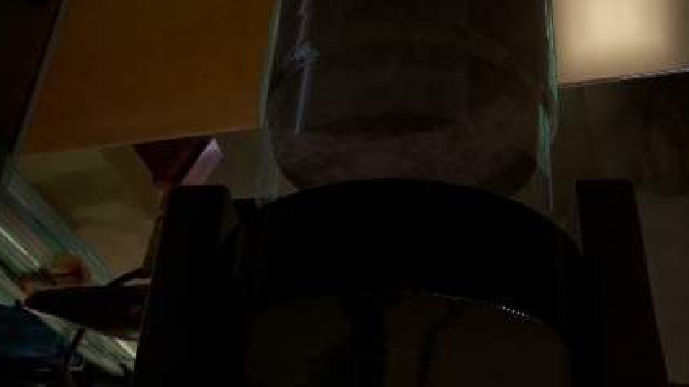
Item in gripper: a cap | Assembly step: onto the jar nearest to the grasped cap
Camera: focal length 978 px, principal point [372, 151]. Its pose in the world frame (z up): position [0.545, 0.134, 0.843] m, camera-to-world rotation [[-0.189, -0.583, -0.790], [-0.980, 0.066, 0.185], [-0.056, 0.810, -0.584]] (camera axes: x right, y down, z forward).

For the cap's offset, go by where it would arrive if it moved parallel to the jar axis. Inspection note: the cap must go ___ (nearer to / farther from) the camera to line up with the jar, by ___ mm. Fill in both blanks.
Farther from, 2.1 mm

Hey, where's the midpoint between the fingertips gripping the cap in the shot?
[399, 217]

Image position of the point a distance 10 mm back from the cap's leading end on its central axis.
[398, 355]

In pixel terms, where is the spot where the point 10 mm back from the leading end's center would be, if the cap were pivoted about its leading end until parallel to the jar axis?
[397, 355]

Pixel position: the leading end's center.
[400, 279]

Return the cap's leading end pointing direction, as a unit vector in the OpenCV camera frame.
[0.05, -0.81, 0.59]

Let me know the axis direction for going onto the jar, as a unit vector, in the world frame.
[0.00, 0.00, -1.00]

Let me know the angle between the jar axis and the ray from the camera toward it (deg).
54

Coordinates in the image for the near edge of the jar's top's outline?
[408, 65]

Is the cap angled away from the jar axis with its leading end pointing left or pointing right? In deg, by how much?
0 deg

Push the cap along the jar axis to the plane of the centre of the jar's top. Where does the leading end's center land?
[406, 145]

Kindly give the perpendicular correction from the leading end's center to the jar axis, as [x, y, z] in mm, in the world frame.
[-2.0, 0.6, 0.0]

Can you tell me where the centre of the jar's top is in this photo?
[404, 153]

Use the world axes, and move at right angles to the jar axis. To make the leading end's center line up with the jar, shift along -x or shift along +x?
-x

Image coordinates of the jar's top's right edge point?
[540, 160]

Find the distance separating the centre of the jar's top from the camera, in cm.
13.4 cm

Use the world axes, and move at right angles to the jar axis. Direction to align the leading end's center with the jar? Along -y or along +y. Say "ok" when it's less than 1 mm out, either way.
ok

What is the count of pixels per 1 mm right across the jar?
7.3

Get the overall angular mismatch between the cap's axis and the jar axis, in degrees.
1
